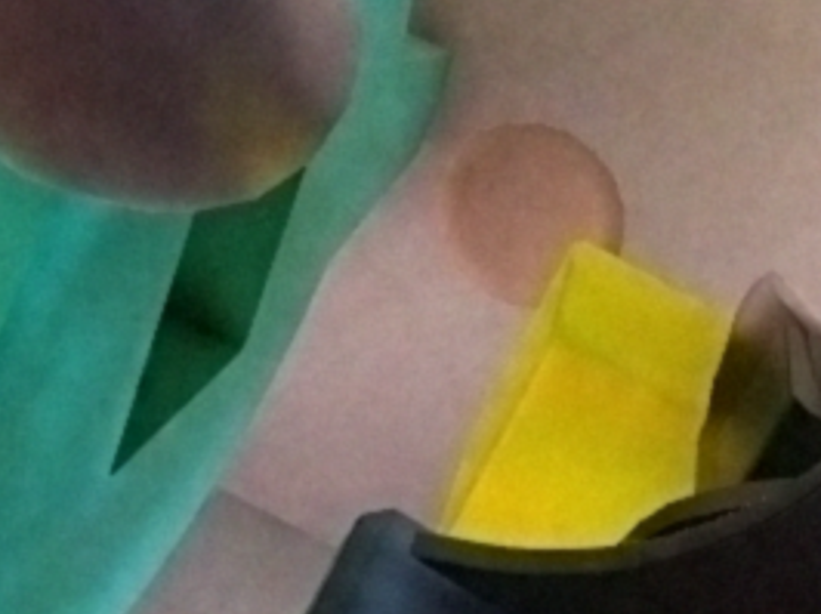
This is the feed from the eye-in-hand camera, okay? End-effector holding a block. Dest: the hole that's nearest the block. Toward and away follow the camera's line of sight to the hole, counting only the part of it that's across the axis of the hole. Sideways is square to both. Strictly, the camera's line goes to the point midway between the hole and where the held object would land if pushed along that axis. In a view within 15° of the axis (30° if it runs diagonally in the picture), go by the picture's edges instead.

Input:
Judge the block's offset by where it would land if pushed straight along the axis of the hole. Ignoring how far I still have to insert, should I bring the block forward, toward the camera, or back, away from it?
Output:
I should bring it back.

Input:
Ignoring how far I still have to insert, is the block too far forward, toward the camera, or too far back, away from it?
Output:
It's too far forward.

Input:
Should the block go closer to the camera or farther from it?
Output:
Farther

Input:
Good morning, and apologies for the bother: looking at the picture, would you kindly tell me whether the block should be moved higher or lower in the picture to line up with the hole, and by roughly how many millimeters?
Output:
Lower, by 1.9 mm

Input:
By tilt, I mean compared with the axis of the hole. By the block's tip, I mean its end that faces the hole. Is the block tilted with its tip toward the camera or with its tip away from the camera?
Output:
It's tilted 7° with its tip toward the camera.

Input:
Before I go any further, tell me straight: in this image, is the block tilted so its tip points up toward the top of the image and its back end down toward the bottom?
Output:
Yes

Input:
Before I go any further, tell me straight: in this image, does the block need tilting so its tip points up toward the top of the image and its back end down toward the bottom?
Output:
No
